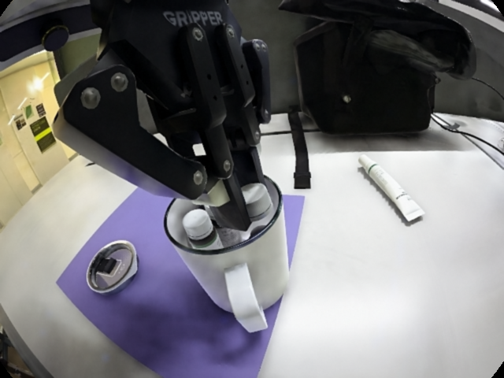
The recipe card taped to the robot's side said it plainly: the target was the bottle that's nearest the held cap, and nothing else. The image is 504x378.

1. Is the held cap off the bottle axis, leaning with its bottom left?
No
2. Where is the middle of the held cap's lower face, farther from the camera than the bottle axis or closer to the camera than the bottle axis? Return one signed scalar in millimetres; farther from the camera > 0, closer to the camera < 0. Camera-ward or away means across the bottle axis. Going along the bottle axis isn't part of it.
0.0
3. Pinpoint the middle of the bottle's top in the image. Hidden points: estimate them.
(261,233)
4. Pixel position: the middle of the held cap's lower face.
(256,210)
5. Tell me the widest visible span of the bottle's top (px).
23 px
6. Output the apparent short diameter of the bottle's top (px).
17 px
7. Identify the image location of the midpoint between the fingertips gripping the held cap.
(244,210)
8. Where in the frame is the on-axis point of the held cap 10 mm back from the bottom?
(250,197)
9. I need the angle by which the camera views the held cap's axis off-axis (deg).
54°
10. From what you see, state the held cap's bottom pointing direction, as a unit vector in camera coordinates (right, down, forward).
[0.33, 0.80, 0.51]
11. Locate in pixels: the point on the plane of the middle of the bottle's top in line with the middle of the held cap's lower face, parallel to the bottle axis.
(261,233)
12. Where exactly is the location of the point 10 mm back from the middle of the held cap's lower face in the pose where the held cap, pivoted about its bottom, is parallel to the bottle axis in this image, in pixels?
(253,197)
